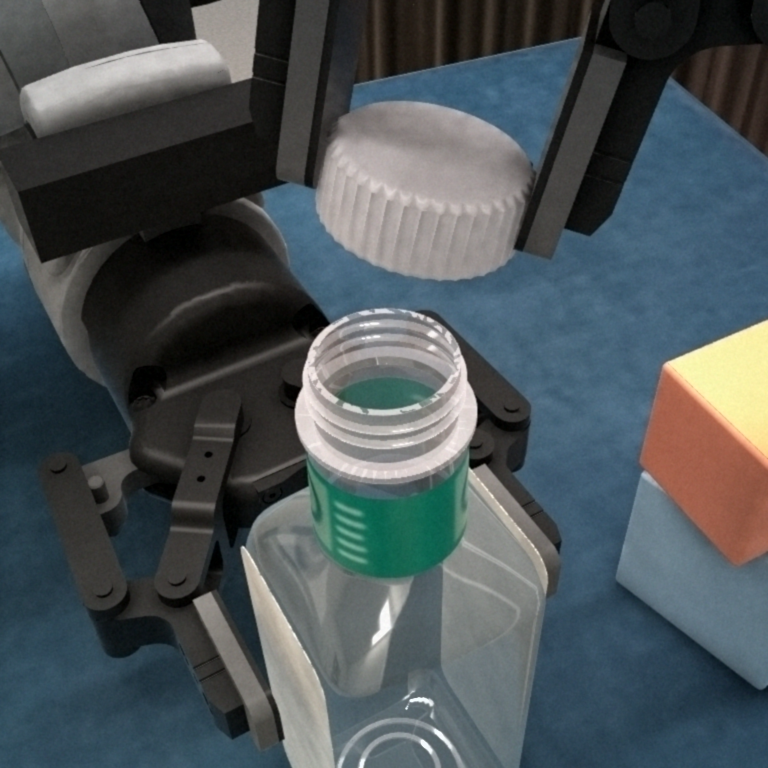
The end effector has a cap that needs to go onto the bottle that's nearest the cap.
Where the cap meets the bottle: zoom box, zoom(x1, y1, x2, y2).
zoom(110, 100, 560, 550)
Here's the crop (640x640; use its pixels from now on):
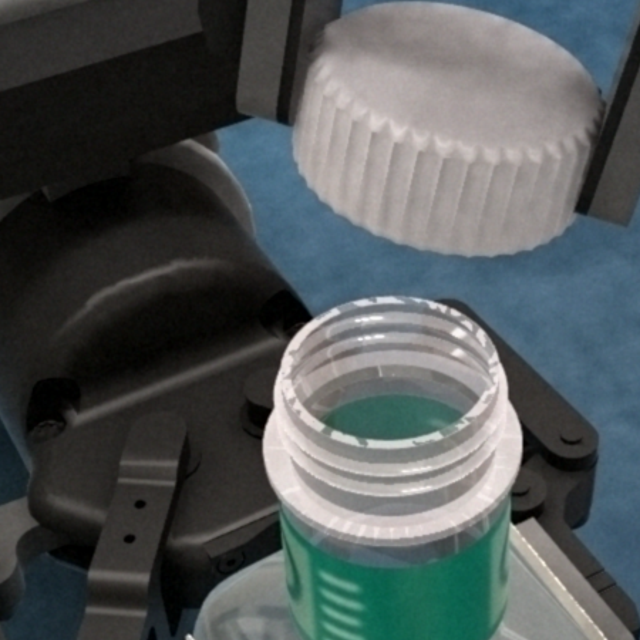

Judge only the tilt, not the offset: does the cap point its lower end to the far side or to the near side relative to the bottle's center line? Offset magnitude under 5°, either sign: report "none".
none

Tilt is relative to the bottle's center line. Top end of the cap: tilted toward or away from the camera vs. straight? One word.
away

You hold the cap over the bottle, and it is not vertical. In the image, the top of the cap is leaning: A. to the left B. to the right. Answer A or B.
B

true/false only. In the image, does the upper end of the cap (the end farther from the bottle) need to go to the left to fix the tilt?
true

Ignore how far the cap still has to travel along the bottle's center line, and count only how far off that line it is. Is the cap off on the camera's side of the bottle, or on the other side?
the other side
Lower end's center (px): (437, 169)
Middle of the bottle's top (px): (389, 368)
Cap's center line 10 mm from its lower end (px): (454, 99)
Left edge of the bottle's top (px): (279, 370)
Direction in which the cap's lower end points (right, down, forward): [-0.18, 0.73, 0.65]
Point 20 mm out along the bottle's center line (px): (386, 255)
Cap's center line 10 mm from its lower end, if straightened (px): (437, 100)
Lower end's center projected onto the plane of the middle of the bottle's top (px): (437, 345)
